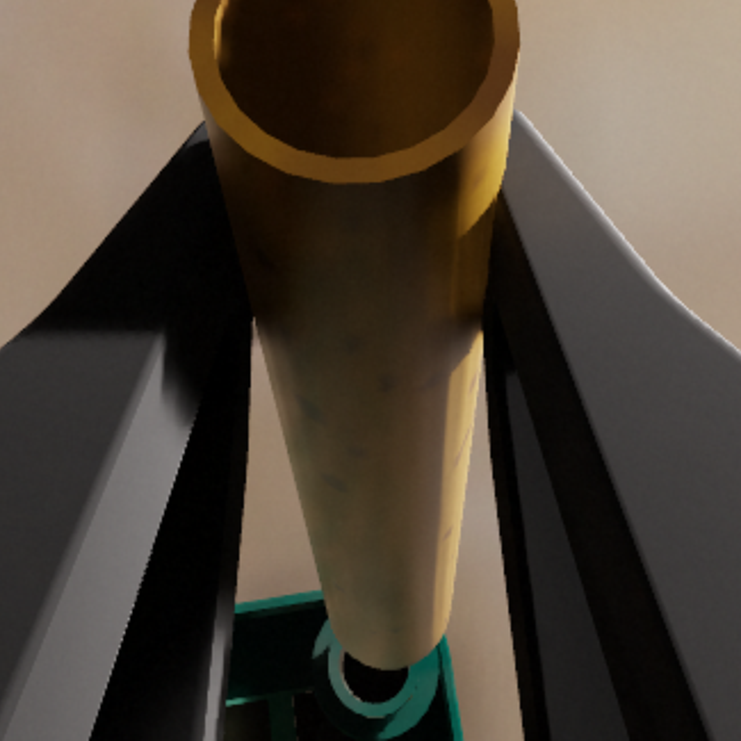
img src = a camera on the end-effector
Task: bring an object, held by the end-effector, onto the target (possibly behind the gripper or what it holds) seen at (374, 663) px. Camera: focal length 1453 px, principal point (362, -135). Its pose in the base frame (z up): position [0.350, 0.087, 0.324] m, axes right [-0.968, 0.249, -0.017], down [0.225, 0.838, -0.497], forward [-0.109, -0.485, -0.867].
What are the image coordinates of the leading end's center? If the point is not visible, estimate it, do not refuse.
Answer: (388, 599)

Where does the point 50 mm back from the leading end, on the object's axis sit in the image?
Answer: (384, 526)

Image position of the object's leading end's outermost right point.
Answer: (450, 599)

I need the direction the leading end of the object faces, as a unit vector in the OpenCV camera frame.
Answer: [0.03, 0.59, 0.80]

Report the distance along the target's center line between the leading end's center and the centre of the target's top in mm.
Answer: Hard to tell from nearly end-on: roughly 5 to 34 mm. A look from the side would settle it.

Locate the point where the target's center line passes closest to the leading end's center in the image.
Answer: (372, 660)

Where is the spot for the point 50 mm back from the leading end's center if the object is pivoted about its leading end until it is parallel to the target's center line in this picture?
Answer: (387, 576)

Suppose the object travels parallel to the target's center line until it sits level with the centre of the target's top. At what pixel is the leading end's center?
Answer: (388, 607)

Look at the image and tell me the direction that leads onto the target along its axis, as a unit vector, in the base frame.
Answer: [0.00, 0.00, -1.00]

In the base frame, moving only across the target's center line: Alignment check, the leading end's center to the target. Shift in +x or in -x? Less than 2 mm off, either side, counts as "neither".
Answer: +x

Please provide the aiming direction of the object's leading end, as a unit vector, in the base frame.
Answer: [0.02, 0.12, -0.99]

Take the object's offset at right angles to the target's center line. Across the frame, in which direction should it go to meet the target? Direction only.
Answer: left

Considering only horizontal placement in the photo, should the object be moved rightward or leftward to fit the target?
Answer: It should be moved leftward.

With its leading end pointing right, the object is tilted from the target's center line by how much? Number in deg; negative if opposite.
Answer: 0

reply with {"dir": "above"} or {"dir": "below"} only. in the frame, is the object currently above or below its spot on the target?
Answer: {"dir": "above"}

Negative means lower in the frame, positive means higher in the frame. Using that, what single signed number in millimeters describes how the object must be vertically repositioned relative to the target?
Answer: -8.4 mm

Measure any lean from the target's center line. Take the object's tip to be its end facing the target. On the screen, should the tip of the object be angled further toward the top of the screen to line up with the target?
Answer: Yes
